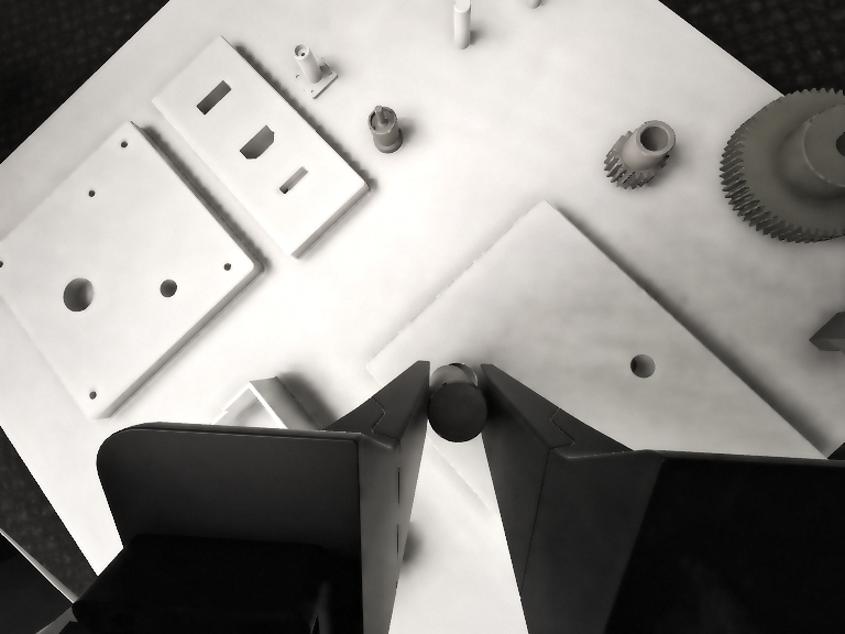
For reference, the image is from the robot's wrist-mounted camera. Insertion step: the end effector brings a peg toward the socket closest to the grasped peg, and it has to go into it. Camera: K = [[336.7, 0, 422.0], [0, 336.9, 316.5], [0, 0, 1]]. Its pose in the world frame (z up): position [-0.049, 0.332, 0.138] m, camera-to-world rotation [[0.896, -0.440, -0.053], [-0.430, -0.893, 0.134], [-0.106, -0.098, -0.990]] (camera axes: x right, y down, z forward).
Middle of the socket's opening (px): (457, 383)
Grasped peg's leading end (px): (448, 384)
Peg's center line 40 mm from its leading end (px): (455, 404)
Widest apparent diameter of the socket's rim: 42 px
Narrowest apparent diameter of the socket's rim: 40 px
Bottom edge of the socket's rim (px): (457, 404)
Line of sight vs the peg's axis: 8 degrees
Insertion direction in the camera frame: [0.11, 0.10, 0.99]
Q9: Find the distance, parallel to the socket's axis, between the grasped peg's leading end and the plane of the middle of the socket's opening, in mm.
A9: Hard to tell when looking along the axis: probably 0 to 10 mm. A look from the side would settle it.
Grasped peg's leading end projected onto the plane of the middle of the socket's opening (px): (448, 384)
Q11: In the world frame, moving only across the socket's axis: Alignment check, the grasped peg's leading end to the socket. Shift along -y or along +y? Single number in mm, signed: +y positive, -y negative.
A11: -1
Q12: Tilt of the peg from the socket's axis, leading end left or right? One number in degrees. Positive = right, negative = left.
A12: -4
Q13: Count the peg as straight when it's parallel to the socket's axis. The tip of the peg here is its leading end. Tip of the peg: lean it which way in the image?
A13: Right
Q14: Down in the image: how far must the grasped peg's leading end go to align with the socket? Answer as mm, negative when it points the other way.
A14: 0
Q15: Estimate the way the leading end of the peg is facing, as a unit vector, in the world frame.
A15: [-0.05, 0.07, -1.00]
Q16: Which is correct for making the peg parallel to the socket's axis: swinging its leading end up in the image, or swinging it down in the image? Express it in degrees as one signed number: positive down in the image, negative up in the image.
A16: +2
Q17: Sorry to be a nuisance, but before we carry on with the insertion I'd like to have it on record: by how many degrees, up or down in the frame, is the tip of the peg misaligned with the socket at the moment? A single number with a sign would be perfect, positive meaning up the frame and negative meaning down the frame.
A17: +2°
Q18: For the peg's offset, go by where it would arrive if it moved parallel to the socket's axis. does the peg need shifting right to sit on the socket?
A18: yes
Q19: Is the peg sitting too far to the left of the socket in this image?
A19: Yes
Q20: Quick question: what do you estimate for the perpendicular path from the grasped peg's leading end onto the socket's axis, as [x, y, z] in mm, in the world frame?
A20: [3.1, -1.2, 0.0]
